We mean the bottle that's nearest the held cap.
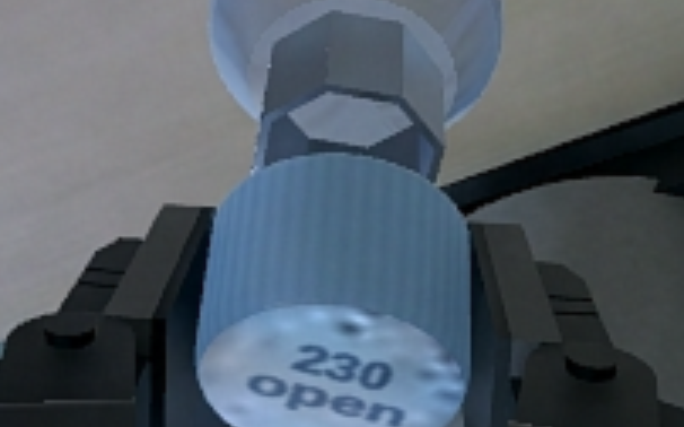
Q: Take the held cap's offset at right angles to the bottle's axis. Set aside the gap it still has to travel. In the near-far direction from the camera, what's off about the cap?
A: It's too near the camera.
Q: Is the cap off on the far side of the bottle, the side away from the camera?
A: No
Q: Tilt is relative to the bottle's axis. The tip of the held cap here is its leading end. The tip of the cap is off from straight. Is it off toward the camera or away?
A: toward
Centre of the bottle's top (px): (346, 162)
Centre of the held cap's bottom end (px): (340, 240)
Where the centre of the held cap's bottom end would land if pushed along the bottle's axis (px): (346, 151)
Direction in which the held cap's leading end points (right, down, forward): [0.07, -0.66, 0.75]
